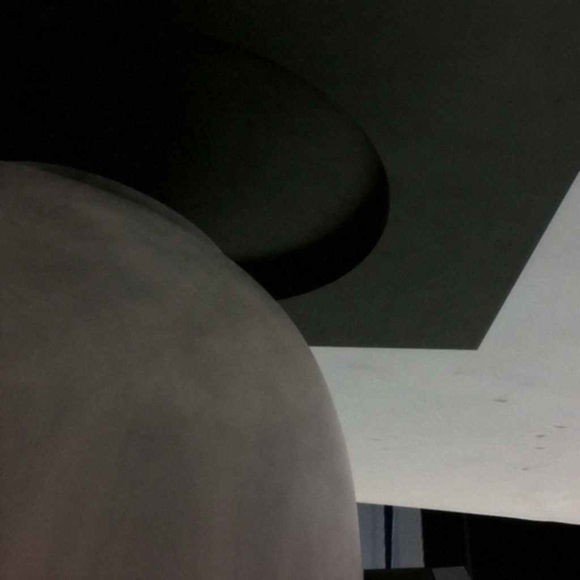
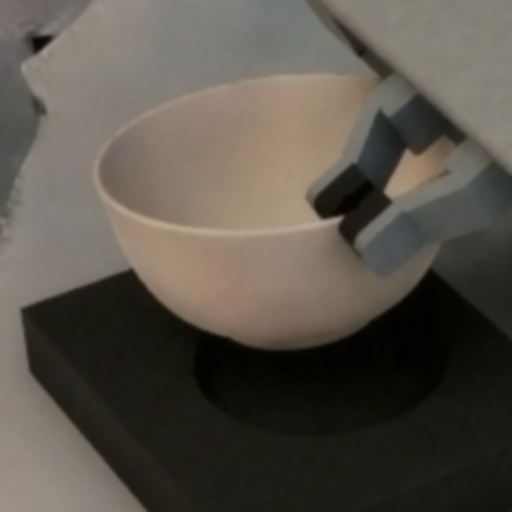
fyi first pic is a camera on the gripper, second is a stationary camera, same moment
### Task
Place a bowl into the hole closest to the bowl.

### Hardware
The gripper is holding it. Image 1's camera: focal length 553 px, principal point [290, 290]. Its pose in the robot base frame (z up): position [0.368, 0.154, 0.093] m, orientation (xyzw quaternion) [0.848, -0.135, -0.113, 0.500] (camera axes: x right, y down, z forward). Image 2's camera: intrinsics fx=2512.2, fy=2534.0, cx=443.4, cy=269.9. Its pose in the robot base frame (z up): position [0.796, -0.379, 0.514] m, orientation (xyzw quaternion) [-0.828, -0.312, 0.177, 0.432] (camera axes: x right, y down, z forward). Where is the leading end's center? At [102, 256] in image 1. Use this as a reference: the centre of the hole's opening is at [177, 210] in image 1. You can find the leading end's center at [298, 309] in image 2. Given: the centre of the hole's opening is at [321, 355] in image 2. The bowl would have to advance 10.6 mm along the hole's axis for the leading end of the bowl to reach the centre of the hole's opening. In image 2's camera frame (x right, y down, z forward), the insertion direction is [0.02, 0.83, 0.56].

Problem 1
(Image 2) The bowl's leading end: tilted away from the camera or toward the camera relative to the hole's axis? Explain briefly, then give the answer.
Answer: Leading end at [298, 309]
50 mm back along its center line: [280, 171]
If it were straight, that would be at [289, 180]
The difference has a component of 10.6 px away from the camera
At about 1.68 px/mm, that's 10.6 / 1.68 = 6.3 mm
Its back end leans asin(6.3 / 50) = 7° that way, so its leading end points toward the camera
=> Toward

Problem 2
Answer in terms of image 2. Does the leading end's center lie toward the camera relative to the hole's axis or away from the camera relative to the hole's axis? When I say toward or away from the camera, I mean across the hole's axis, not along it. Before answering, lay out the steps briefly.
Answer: Image 2: leading end at [298, 309], hole at [321, 355]
Image 1: leading end at [102, 256], hole at [177, 210]
Let g be the gap along the axis, d the offset away from image 2's camera, and s the offset to the right in image 2
s ≈ -6.6 mm
In image 2 it looks 15.5 mm out along the axis: 0.81 g + 0.59 d = 15.5
In image 1 it looks -12.4 mm across the axis (right is positive): -0.99 d + 0.12 s = -12.4
Solving: g = 10.6 mm, d = 11.7 mm
=> Away

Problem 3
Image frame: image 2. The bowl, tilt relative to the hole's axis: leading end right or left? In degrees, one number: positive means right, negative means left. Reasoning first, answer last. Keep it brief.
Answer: Leading end at [298, 309]
50 mm back along its center line: [280, 171]
If it were straight, that would be at [289, 180]
The difference has a component of 7.8 px left
At about 3.14 px/mm, that's 7.8 / 3.14 = 2.5 mm
Its back end leans asin(2.5 / 50) = 3° that way, so its leading end points right
=> +3

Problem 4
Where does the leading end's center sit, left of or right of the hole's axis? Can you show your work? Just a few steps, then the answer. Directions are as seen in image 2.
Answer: Leading end at [298, 309], hole at [321, 355]
Gap along the axis ≈ 10.6 mm
Pushed straight in, it lands at [300, 336]
Its miss has a component of 20.0 px left
Scale that way ≈ 3.04 px/mm
Offset = 20.0 / 3.04 = 6.6 mm
=> Left

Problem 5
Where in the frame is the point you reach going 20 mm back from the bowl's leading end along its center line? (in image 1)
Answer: [63, 349]

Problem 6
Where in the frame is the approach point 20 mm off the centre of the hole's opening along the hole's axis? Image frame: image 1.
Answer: [161, 298]

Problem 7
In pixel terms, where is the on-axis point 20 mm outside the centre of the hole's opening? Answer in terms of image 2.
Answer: [318, 305]

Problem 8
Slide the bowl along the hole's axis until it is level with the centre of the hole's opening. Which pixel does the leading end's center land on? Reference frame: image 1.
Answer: [114, 211]
